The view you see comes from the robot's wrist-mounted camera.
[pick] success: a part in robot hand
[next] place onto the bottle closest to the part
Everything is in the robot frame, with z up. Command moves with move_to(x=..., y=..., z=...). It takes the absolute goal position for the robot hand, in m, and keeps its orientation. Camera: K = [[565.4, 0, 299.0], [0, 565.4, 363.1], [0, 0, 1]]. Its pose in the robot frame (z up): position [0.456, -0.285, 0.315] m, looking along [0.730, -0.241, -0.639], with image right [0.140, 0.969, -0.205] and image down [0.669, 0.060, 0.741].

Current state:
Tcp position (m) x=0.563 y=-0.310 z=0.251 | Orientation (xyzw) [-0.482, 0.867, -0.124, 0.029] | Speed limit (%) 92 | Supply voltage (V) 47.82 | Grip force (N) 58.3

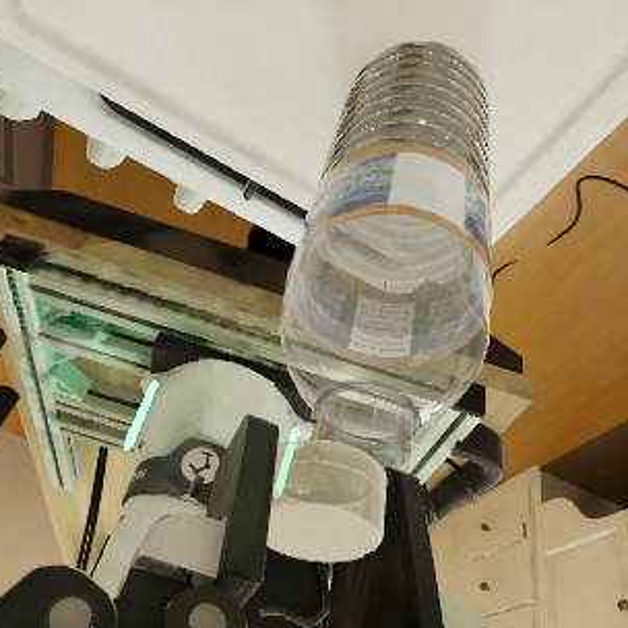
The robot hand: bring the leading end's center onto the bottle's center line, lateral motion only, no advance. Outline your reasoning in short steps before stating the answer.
Now at x=0.563 y=-0.310 z=0.251
Move by x=0.017 y=0.005 z=0.000
x: 0.563 + 0.017 = 0.580
y: -0.310 + 0.005 = -0.305
z: 0.251 + 0.000 = 0.251
=> move_to(x=0.580, y=-0.305, z=0.251)
